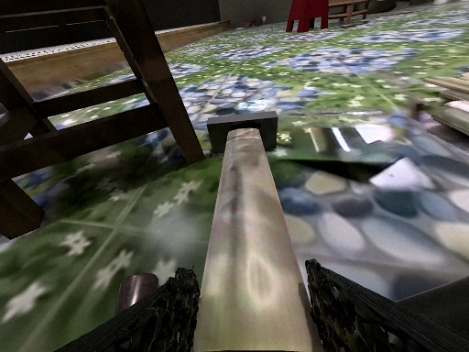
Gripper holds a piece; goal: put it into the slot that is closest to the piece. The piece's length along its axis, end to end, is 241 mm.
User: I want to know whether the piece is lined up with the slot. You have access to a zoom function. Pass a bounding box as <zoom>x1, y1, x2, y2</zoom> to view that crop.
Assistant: <zoom>160, 80, 320, 240</zoom>
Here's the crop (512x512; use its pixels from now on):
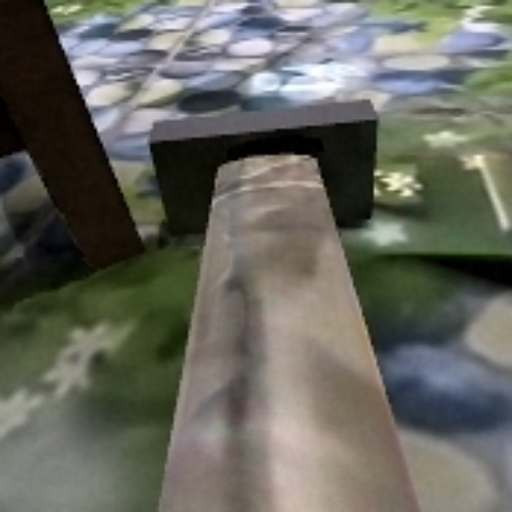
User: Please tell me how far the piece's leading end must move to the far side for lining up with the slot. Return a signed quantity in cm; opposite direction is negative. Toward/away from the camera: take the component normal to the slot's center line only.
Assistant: -0.41
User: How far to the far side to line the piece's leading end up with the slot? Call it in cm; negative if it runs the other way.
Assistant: -0.41
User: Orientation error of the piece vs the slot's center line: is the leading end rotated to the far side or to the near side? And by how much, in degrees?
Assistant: 11 deg to the far side
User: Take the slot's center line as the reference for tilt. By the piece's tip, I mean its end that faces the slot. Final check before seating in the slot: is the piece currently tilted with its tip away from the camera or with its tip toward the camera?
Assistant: It is tilted with its tip 11° away from the camera.
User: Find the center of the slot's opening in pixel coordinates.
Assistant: (274, 147)
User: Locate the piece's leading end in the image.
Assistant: (266, 164)
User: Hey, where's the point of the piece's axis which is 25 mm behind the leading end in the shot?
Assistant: (267, 182)
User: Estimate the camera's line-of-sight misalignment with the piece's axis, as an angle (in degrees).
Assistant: 17
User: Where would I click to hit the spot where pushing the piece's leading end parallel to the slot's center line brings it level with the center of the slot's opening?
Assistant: (266, 155)
